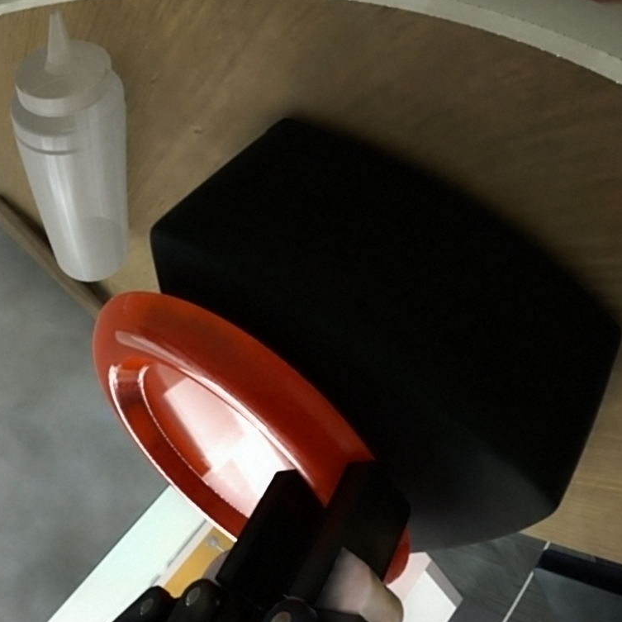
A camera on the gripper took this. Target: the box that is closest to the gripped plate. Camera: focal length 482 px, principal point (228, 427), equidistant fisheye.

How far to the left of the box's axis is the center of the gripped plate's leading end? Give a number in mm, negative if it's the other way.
18.1
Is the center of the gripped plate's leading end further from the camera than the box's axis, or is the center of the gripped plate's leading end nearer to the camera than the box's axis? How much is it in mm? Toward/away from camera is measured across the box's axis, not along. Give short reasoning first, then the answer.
Leading end at (237, 457), box at (309, 443)
Gap along the axis ≈ 22.4 mm
Pushed straight on, it lands at (273, 413)
Its miss has a component of 1.2 px nearer to the camera
Scale that way ≈ 0.73 px/mm
Offset = 1.2 / 0.73 = 1.6 mm
So: nearer, 1.6 mm
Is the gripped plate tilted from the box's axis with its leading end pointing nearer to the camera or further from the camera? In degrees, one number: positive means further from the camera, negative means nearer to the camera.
11
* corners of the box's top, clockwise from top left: (124, 204), (585, 522), (392, 559), (196, 411)
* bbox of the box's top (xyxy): [124, 204, 585, 559]
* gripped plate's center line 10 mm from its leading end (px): (219, 476)
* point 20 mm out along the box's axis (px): (278, 483)
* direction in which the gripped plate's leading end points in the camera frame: [0.65, -0.66, 0.38]
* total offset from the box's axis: 18.2 mm
